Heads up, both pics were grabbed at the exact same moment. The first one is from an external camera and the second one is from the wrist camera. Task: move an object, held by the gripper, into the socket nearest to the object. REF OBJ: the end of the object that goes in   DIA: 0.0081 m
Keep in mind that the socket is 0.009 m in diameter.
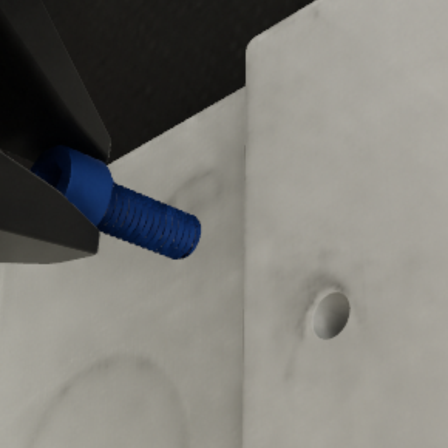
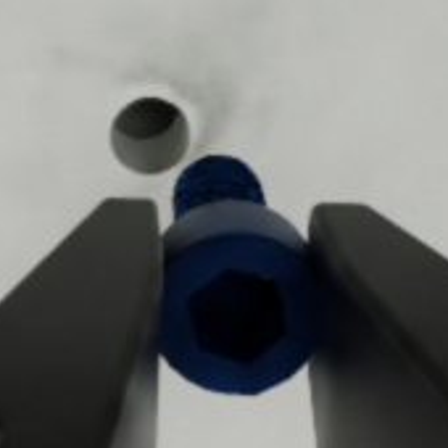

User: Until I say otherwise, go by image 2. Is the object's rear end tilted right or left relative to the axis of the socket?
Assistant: Left
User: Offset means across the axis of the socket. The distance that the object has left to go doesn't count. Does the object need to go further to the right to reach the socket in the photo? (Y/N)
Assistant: N
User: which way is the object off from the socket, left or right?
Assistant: right
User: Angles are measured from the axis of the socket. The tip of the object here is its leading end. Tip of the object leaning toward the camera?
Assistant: No
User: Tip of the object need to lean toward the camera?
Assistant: Yes
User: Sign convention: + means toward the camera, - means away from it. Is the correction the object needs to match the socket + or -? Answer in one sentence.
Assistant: The correction is -.
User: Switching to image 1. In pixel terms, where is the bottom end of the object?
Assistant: (184, 237)
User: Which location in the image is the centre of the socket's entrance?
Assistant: (330, 315)
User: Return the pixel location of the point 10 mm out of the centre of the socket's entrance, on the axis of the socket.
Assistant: (293, 298)
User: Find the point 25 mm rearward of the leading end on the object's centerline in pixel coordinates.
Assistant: (62, 189)
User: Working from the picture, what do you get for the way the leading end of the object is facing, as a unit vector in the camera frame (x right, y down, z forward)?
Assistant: [0.66, 0.26, 0.70]
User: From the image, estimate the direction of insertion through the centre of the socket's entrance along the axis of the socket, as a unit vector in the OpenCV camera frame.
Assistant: [0.65, 0.32, 0.69]
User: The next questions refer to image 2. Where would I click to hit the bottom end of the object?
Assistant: (217, 196)
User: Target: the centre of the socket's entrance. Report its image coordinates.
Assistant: (150, 136)
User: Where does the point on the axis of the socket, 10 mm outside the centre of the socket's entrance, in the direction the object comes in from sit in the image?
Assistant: (156, 162)
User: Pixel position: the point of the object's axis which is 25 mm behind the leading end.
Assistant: (234, 300)
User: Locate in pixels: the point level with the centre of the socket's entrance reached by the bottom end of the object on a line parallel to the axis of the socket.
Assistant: (183, 100)
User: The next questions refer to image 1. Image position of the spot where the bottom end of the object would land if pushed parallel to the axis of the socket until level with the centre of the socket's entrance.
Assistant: (315, 301)
